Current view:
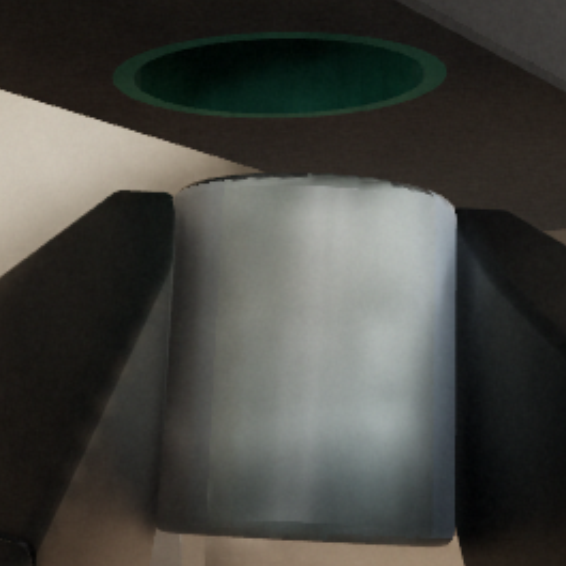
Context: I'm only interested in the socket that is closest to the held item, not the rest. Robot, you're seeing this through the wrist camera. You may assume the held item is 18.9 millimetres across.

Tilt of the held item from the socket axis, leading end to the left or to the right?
Right

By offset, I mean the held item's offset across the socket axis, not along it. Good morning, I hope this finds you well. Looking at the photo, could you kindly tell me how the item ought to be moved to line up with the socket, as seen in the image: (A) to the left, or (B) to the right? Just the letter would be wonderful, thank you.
A

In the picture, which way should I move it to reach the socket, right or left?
left

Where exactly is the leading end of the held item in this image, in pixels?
[313, 199]

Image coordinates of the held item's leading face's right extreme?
[456, 205]

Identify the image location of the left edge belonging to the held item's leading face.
[171, 193]

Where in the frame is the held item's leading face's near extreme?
[314, 169]

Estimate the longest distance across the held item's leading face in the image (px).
285

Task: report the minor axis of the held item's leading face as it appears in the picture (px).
55

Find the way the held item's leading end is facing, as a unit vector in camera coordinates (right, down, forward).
[0.05, -0.95, 0.32]

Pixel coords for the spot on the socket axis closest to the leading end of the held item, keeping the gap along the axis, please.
[281, 199]

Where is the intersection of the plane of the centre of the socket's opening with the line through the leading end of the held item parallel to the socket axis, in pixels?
[310, 78]
